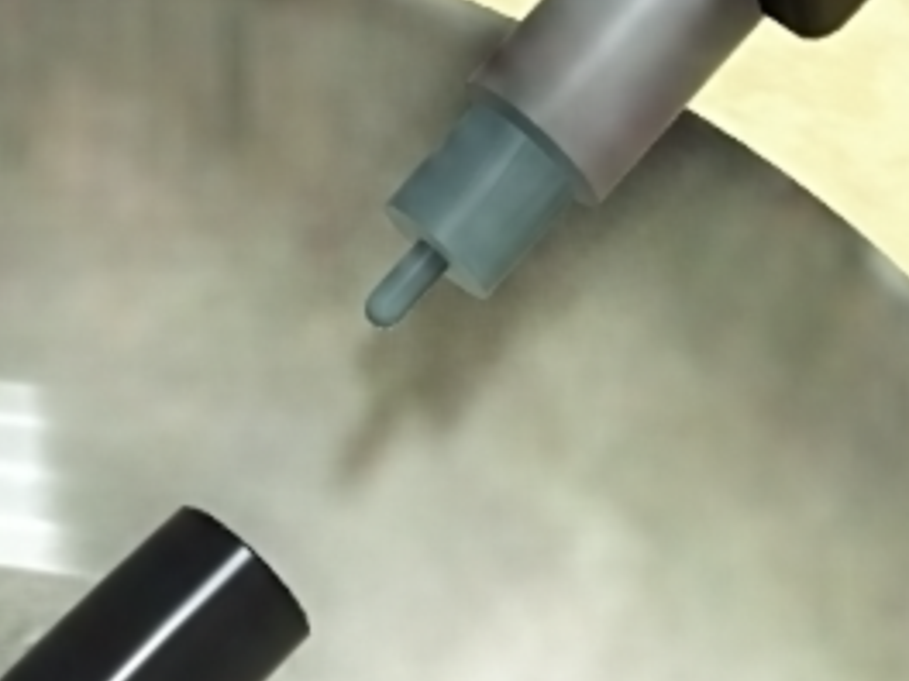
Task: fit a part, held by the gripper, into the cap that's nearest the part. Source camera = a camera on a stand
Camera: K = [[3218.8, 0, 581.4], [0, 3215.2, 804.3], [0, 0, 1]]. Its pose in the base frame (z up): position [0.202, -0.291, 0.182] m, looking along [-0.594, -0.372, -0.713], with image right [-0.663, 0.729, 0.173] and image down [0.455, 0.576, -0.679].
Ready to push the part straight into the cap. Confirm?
No. Swing the part's back end 3.6° toward the bottom of the picture and 9.0° further from the camera, pivoting on its leading end. Shift the part 6 mm toward the bottom of the picture and 1 mm nearer to the camera. Then guide it straight in.
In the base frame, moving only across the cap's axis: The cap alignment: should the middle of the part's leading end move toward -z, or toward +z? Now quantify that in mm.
2 mm -z
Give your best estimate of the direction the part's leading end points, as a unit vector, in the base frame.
[0.81, -0.02, -0.58]
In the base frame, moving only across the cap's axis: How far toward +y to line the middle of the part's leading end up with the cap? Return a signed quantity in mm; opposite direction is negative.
6
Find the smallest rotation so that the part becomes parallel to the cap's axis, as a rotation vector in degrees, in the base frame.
[1, -10, 1]
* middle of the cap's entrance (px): (247, 569)
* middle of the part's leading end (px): (370, 323)
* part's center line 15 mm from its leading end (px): (514, 162)
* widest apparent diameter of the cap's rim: 160 px
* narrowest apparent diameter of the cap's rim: 32 px
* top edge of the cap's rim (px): (190, 512)
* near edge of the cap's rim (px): (260, 558)
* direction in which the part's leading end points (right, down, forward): [-0.66, 0.75, -0.06]
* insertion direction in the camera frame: [-0.67, 0.71, -0.22]
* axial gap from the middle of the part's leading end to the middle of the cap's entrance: 19 mm
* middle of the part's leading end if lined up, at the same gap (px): (435, 383)
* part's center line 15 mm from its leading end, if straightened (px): (518, 178)
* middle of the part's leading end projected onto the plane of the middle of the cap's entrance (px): (182, 509)
